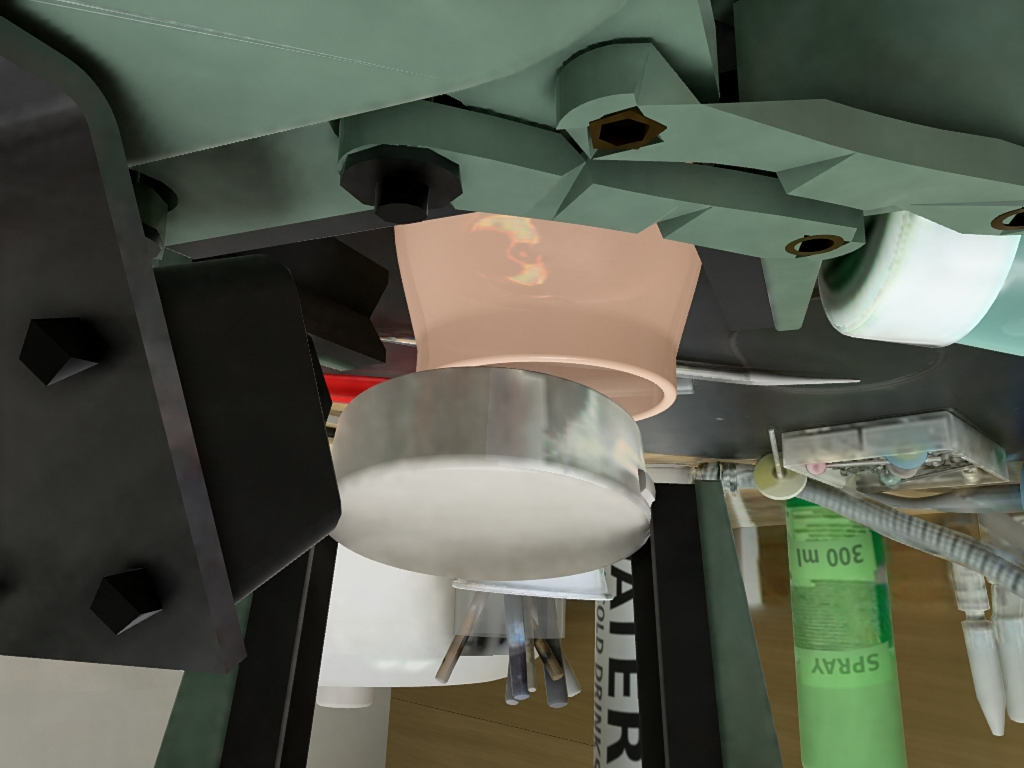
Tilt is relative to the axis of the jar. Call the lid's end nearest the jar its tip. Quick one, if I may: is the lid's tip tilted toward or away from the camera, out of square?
Away
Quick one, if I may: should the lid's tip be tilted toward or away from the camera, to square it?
Toward
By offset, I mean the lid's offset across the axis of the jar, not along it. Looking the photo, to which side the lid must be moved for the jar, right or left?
Right
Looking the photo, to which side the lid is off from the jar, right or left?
Left
